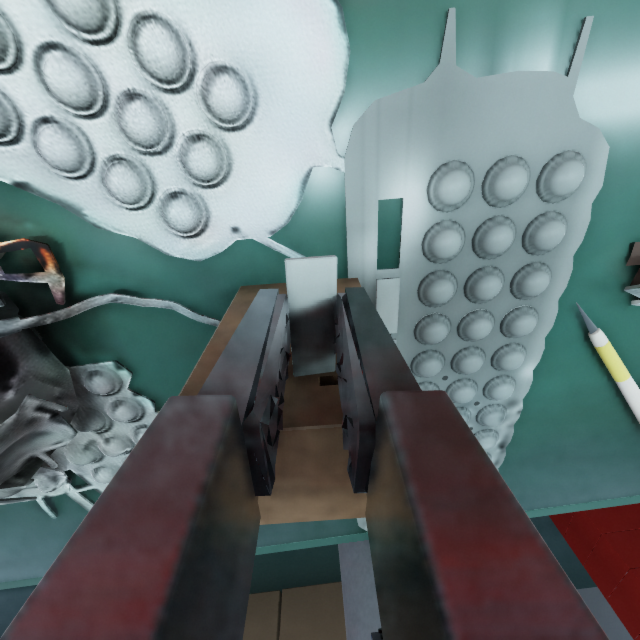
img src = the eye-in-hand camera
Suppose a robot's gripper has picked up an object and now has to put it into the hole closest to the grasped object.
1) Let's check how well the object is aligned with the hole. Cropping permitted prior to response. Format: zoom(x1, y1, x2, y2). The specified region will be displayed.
zoom(200, 210, 420, 430)
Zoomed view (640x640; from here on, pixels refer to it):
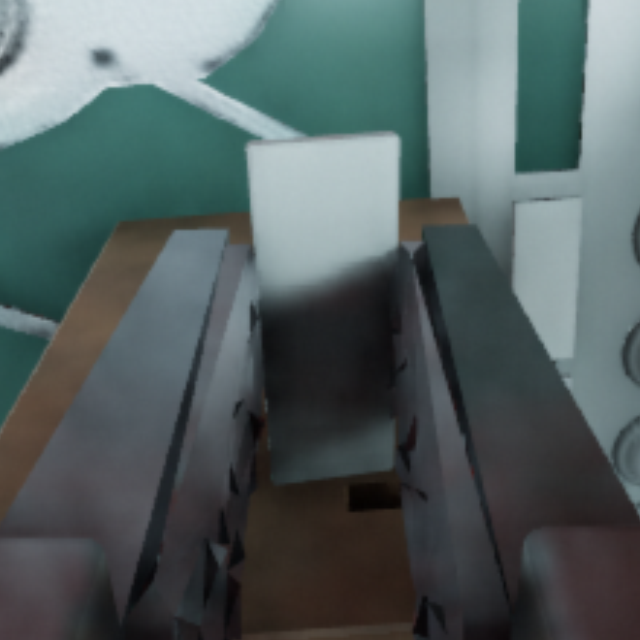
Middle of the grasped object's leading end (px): (332,473)
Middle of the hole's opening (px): (419,492)
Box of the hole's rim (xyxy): [343, 474, 497, 512]
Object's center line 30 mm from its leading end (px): (324,164)
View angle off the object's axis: 49.8 degrees
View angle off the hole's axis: 49.5 degrees

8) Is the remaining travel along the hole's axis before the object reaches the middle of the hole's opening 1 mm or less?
Yes
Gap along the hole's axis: 0.3 mm
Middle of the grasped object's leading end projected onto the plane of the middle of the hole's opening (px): (333,476)

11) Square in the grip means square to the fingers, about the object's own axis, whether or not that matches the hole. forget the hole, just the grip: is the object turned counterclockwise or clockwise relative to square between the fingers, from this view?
counterclockwise

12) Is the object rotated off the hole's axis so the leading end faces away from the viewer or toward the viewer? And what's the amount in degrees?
Away, 1.3 degrees

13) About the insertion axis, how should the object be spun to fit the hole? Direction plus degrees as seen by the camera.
CW 9.0°

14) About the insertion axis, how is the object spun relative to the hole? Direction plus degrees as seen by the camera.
CCW 9.0°

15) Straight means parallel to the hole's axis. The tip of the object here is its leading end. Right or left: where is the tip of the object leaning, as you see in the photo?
left

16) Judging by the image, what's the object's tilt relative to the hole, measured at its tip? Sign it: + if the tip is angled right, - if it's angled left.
-3.1°

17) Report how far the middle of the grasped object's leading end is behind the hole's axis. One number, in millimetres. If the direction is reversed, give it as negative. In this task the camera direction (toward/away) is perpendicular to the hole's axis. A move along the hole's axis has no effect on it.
+3.1

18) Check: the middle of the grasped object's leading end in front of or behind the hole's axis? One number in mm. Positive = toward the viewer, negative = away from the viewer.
-3.1
